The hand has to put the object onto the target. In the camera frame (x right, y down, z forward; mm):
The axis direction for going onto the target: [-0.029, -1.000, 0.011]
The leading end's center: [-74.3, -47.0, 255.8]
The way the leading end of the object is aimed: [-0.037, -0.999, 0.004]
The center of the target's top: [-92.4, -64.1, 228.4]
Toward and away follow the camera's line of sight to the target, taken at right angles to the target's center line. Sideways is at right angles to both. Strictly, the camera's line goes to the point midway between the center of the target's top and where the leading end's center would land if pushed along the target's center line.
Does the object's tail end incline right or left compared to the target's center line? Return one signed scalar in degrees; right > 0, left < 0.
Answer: +1
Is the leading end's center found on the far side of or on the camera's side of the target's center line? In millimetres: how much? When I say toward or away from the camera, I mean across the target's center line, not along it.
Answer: Far side, 20.5 mm
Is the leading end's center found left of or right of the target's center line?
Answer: Right
